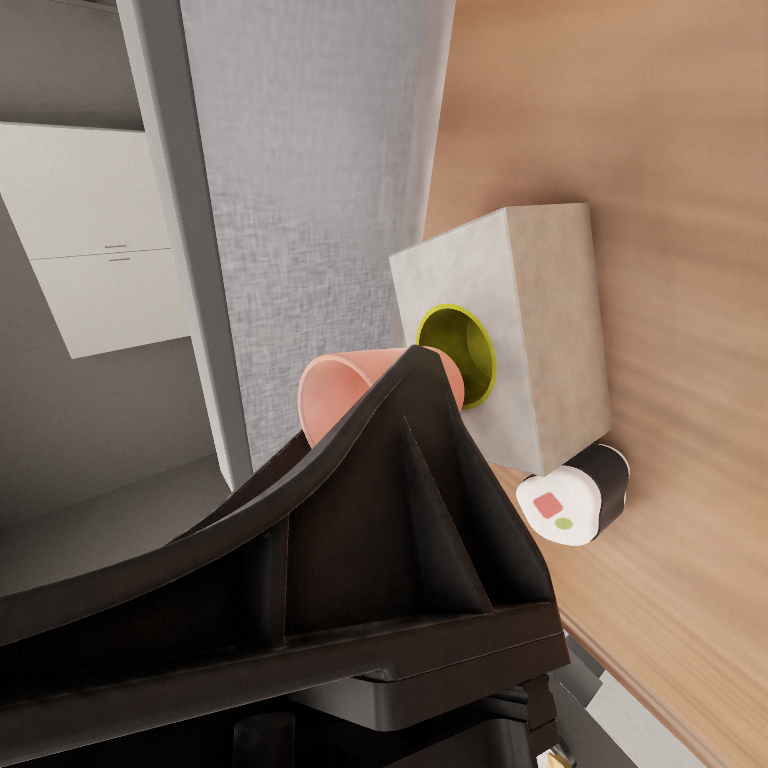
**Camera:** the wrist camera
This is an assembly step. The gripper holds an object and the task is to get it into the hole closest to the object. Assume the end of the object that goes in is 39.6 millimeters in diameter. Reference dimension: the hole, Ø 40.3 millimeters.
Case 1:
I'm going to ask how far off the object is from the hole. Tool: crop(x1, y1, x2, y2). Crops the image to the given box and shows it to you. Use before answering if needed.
crop(340, 290, 590, 540)
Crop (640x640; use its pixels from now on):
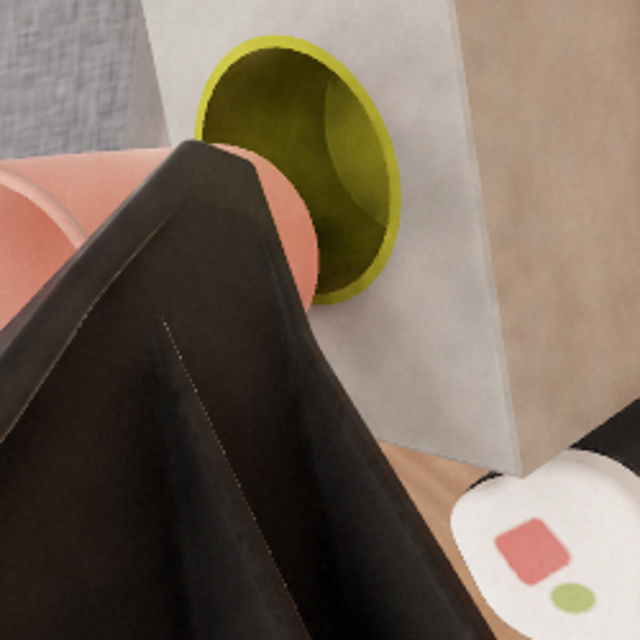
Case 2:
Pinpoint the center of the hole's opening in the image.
(286, 175)
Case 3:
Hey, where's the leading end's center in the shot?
(234, 244)
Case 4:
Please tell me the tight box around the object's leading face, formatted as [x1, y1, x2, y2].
[158, 144, 322, 340]
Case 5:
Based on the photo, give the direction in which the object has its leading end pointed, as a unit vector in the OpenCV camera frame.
[0.66, -0.23, 0.72]
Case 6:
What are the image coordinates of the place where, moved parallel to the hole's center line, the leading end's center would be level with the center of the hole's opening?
(264, 233)
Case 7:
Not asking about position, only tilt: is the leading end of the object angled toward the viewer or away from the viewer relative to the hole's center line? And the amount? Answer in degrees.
14° away
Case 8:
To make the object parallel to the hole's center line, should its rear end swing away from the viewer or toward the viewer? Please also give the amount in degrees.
14° away
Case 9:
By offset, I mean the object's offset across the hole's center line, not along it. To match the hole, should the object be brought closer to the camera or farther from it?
Closer
